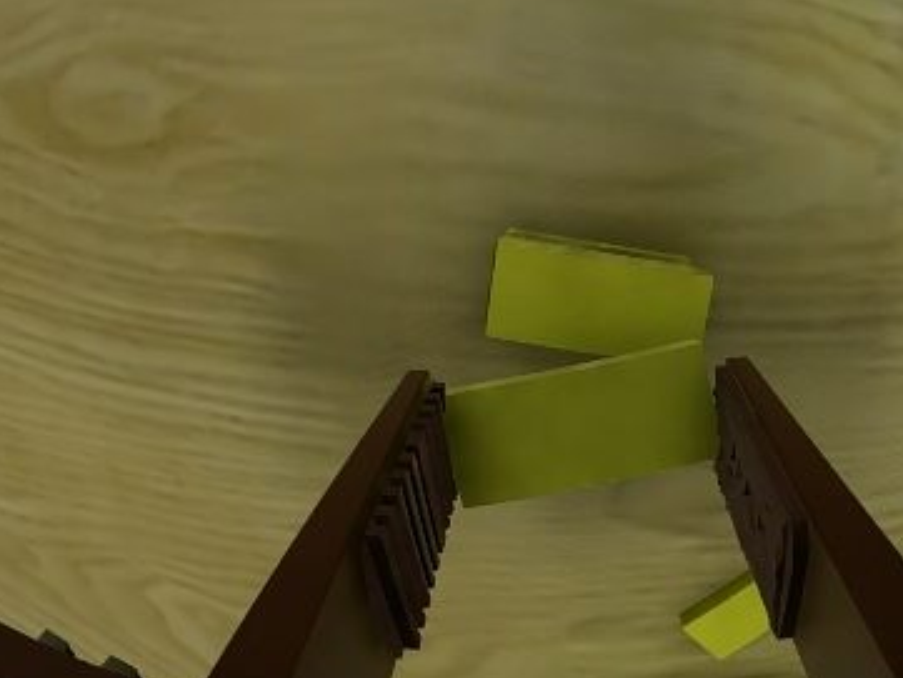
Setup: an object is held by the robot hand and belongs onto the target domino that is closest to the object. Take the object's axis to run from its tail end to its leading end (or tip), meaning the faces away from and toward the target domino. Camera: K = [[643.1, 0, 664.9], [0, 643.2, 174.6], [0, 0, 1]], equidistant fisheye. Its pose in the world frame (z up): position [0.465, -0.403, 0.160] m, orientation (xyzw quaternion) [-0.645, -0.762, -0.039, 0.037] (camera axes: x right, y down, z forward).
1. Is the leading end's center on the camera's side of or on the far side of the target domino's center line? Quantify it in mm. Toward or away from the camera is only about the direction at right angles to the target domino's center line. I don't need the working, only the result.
far side, 15.2 mm

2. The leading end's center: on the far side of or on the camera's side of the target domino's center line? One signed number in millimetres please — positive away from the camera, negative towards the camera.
15.2

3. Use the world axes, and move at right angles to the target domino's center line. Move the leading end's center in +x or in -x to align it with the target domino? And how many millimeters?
-x, 15.5 mm

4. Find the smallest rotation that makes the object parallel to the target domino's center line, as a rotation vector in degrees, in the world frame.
[-1, 9, 0]

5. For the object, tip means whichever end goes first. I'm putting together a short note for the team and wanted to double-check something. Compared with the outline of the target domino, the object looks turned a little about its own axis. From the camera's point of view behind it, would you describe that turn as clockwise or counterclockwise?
Counterclockwise

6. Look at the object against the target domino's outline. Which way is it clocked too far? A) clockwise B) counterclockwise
B

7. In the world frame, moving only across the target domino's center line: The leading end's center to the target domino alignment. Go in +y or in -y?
+y

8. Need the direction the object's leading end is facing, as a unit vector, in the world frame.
[0.16, 0.02, -0.99]

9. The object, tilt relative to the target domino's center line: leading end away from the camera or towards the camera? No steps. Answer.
away

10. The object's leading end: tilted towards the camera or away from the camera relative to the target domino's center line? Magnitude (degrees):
away, 9°

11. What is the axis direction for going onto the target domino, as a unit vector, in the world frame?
[0.00, 0.00, -1.00]

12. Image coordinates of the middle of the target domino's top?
[599, 307]

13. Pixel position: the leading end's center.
[580, 421]

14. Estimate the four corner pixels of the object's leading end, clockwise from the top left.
[442, 389], [694, 338], [717, 444], [470, 495]

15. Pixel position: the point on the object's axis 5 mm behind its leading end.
[579, 427]

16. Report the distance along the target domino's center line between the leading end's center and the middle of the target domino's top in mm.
Unclear from nearly end-on: roughly 15 to 29 mm. A look from the side would help.

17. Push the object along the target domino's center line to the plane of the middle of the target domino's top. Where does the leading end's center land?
[582, 377]

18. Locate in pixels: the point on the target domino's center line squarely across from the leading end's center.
[599, 338]

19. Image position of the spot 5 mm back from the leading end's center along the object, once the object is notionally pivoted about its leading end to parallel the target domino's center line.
[579, 432]

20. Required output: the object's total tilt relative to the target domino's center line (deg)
9°
